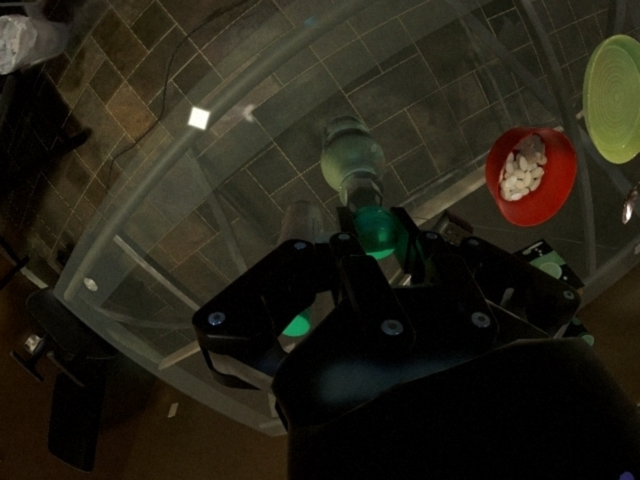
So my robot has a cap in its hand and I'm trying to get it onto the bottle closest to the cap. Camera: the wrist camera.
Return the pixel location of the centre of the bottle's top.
(364, 203)

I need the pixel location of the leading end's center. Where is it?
(370, 222)

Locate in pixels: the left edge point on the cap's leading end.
(347, 228)

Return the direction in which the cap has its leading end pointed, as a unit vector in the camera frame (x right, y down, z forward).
[-0.02, -0.75, 0.66]

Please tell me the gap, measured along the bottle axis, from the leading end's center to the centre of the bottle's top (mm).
5.0 mm

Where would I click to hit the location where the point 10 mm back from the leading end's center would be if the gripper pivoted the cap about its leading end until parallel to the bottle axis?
(372, 232)

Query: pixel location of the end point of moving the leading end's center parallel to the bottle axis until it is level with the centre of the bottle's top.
(369, 218)

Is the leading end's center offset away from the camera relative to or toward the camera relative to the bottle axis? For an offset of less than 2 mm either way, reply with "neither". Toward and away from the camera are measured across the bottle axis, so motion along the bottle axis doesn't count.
away

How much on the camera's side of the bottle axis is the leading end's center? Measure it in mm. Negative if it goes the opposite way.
-9.9

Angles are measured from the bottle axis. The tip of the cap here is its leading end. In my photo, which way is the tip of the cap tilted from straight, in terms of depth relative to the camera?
Toward the camera

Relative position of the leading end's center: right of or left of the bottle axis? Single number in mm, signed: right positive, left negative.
0.2

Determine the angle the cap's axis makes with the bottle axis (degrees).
15°
